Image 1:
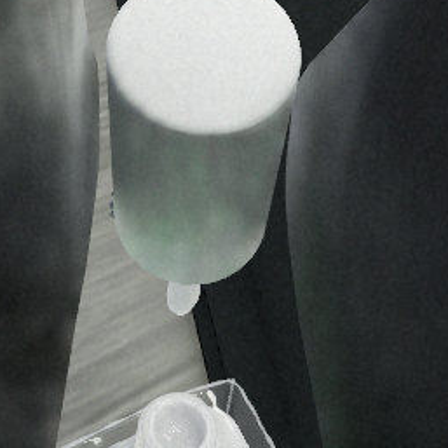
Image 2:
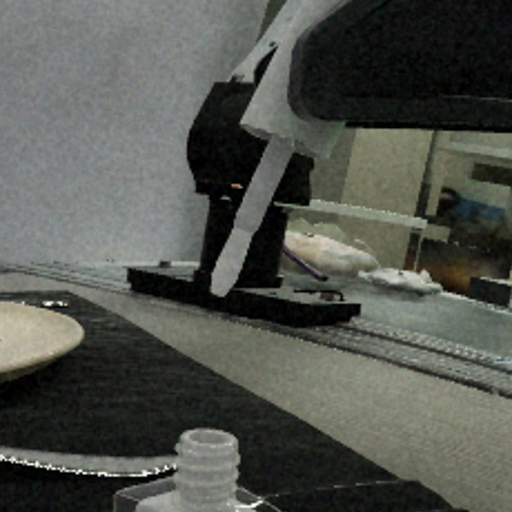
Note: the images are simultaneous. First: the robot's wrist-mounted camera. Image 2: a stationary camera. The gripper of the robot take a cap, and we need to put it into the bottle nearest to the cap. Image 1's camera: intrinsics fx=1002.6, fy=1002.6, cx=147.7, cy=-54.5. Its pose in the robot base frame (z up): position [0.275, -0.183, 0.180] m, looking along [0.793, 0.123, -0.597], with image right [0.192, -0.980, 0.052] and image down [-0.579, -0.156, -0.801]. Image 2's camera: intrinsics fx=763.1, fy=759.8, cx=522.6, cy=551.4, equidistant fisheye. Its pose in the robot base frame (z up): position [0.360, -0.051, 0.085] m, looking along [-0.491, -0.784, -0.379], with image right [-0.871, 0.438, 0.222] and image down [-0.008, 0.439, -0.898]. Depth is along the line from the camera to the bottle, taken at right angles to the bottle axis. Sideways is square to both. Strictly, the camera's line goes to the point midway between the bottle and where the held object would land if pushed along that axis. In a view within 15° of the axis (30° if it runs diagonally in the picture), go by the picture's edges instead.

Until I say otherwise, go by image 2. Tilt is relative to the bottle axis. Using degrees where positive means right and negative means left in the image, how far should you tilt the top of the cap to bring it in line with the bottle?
-14°
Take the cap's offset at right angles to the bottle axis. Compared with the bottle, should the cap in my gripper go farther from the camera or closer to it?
It should go farther from the camera.
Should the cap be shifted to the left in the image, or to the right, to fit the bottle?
It should be shifted to the right.
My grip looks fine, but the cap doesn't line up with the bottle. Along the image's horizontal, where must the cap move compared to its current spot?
To the right of it.
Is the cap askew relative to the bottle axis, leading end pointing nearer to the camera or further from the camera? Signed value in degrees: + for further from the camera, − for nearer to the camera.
-1
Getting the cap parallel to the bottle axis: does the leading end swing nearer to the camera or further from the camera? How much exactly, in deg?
further, 1°
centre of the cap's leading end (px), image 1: (182, 306)
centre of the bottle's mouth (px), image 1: (180, 426)
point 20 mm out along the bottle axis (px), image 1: (191, 344)
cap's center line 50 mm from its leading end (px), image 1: (199, 93)
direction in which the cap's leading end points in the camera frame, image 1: [0.00, 0.64, 0.77]
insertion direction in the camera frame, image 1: [-0.05, 0.80, 0.60]
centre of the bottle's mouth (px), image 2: (209, 436)
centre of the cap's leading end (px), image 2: (217, 294)
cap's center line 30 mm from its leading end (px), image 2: (290, 126)
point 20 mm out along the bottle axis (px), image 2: (221, 324)
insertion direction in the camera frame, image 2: [-0.22, 0.90, 0.38]
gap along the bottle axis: 25.2 mm
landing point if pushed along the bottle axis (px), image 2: (200, 439)
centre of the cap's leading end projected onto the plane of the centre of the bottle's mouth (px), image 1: (169, 412)
